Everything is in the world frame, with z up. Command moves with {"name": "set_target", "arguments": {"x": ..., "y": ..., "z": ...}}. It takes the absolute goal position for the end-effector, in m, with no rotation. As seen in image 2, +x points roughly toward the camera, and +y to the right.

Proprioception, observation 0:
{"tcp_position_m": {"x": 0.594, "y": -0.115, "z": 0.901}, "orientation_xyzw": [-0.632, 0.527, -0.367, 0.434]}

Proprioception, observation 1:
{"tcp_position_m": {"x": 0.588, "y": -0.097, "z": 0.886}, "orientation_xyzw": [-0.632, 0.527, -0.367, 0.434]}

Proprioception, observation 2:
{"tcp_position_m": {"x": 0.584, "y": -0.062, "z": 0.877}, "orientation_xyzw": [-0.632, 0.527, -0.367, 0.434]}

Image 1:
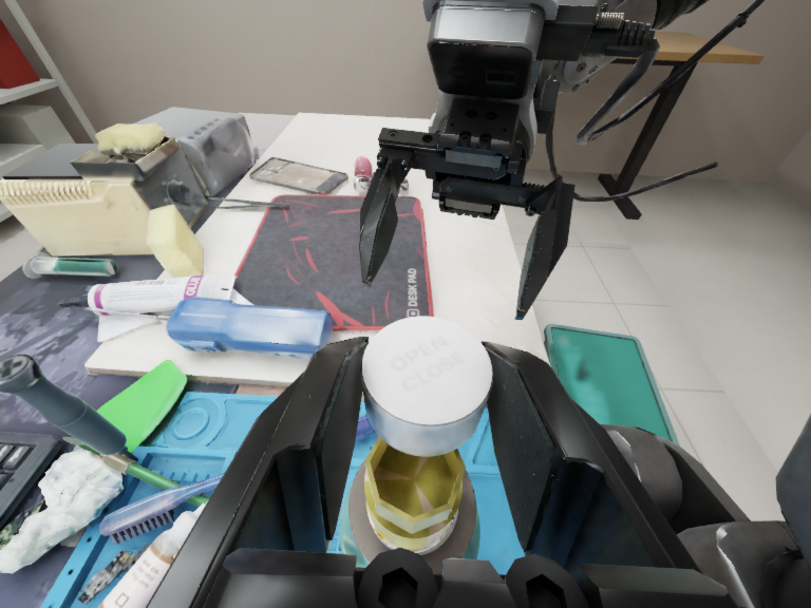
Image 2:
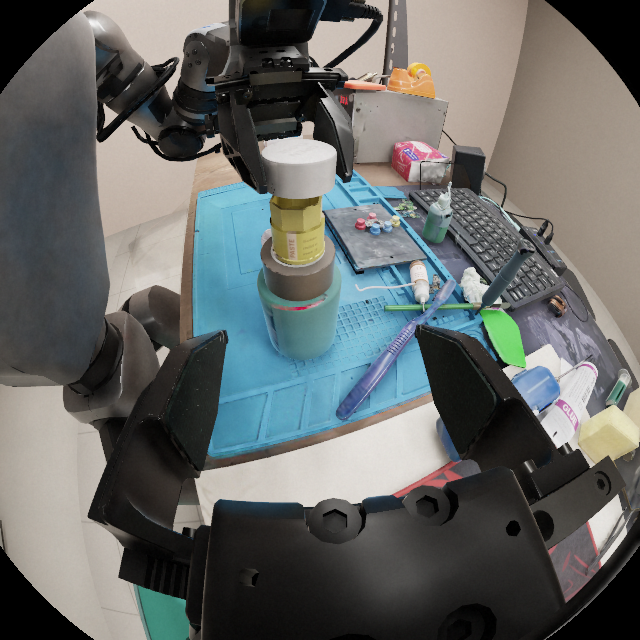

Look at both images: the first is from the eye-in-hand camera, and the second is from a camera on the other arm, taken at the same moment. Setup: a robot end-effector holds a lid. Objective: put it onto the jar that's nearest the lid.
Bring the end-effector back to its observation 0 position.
{"name": "set_target", "arguments": {"x": 0.594, "y": -0.115, "z": 0.901}}
